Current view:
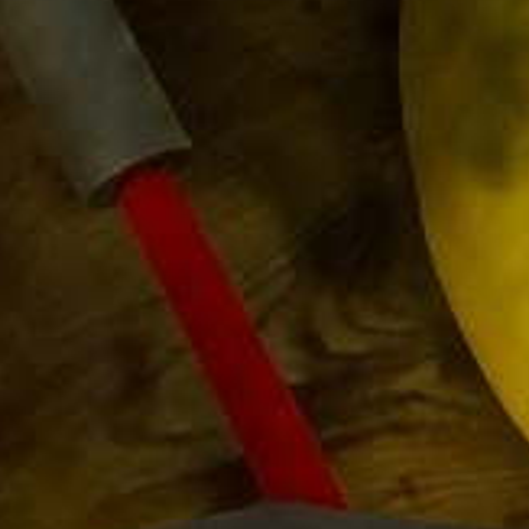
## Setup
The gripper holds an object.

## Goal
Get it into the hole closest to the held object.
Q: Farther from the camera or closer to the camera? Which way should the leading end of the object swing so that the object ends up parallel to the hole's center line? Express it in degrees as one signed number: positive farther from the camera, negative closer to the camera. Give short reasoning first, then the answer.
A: If it were straight, the object would be seen about 74° from end-on
It's seen about 53° from end-on
Its rear end leans 74 - 53 = 21° closer to the camera, so its leading end points farther from the camera
Final answer: -21
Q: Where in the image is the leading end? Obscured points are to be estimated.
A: [143, 183]
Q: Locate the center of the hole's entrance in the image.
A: [139, 179]
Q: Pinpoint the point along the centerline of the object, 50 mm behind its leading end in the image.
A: [248, 386]
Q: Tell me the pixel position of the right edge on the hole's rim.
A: [170, 164]
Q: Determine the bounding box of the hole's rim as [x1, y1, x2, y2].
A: [109, 162, 170, 196]
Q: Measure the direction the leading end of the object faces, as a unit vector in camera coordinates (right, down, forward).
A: [-0.42, -0.84, 0.34]
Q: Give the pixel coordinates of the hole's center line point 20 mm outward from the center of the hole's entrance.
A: [183, 264]
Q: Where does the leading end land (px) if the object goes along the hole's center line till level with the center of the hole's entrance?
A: [137, 173]
